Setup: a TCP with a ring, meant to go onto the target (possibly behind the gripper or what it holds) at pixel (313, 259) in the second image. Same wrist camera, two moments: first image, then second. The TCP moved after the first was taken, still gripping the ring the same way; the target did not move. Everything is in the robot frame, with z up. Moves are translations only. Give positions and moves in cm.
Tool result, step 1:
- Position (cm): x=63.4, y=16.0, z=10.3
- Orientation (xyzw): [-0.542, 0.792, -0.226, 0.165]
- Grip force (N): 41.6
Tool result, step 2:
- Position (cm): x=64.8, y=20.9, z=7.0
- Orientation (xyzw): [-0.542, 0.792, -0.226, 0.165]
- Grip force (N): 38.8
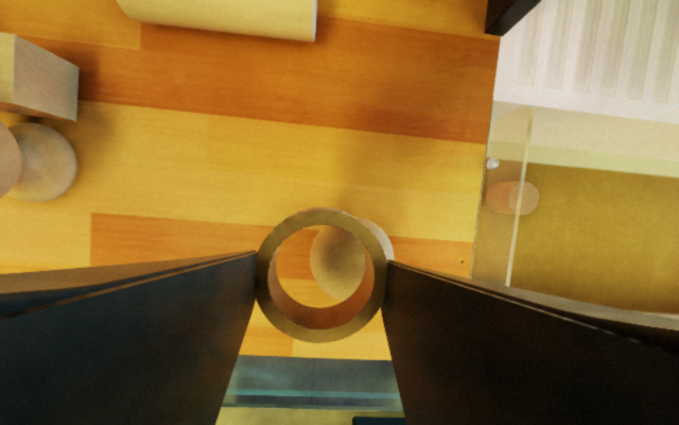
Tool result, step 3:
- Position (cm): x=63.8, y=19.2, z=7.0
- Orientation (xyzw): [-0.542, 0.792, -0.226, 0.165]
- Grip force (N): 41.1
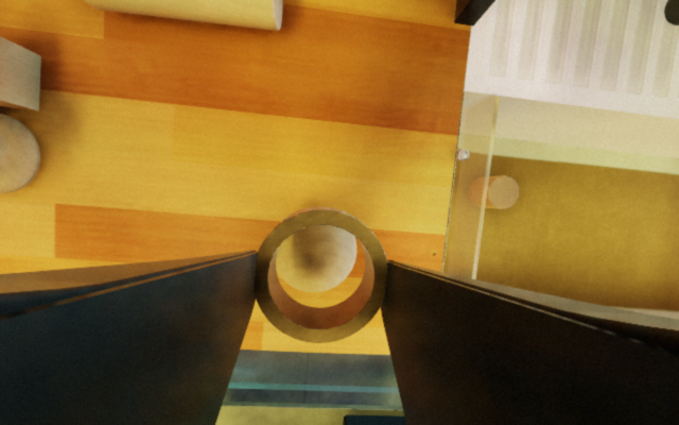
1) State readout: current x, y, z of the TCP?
x=63.8, y=19.2, z=7.0
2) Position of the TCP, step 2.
x=64.8, y=20.9, z=7.0
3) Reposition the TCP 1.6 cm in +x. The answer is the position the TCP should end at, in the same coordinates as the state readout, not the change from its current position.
x=65.4, y=19.2, z=7.0
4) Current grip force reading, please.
41.1 N
